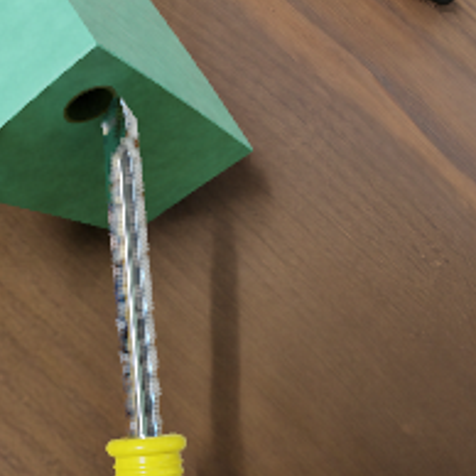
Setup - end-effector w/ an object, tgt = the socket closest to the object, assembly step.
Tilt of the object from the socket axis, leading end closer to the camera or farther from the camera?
closer
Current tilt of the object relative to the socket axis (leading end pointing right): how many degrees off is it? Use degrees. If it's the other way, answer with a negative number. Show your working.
Leading end at (117, 97)
30 mm back along its center line: (134, 305)
If it were straight, that would be at (222, 272)
The difference has a component of 93.8 px left
At about 7.89 px/mm, that's 93.8 / 7.89 = 11.9 mm
Its back end leans asin(11.9 / 30) = 23° that way, so its leading end points right
Final answer: +23
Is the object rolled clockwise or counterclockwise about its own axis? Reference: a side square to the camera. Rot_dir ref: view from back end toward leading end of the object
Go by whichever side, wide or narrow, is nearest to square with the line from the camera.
counterclockwise
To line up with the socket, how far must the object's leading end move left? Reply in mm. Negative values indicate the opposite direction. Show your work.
Leading end at (117, 97), socket at (90, 104)
Gap along the axis ≈ 0.6 mm
Pushed straight in, it lands at (115, 94)
Its miss has a component of 27.2 px right
Scale that way ≈ 7.43 px/mm
Offset = 27.2 / 7.43 = 3.7 mm
Final answer: +3.7
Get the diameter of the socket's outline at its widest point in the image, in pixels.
50
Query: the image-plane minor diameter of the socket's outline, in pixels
26
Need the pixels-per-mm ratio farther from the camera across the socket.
3.9
